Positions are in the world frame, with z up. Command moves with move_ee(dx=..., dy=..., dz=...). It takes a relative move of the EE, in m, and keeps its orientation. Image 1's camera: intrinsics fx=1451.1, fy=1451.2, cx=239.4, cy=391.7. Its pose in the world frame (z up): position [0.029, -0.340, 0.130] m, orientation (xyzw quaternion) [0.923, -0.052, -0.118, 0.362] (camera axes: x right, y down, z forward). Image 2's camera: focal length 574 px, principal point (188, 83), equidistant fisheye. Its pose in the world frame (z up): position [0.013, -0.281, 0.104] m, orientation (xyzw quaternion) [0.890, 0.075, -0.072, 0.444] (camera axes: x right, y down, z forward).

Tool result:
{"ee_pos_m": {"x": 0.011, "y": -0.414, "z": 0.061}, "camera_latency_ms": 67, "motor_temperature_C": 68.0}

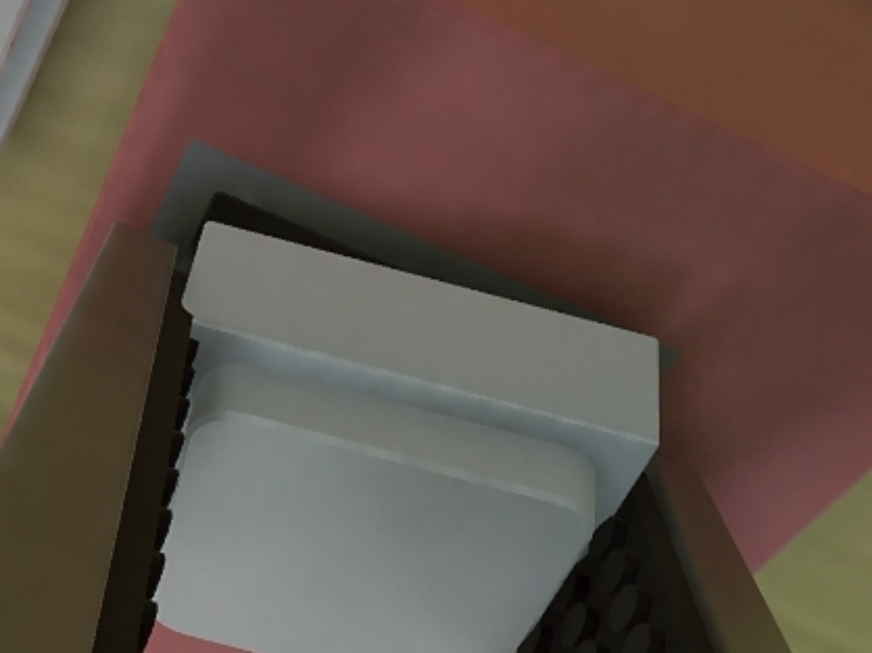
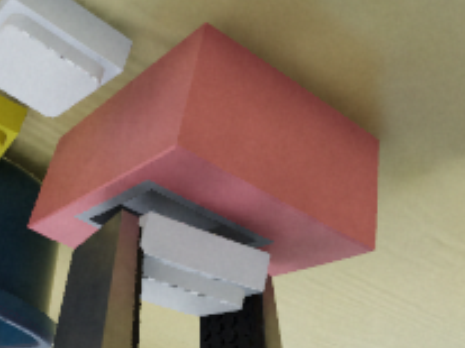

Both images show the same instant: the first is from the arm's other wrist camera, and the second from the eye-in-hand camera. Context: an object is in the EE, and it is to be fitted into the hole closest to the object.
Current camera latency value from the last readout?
67 ms

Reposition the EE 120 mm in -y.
move_ee(dx=0.000, dy=-0.120, dz=0.000)
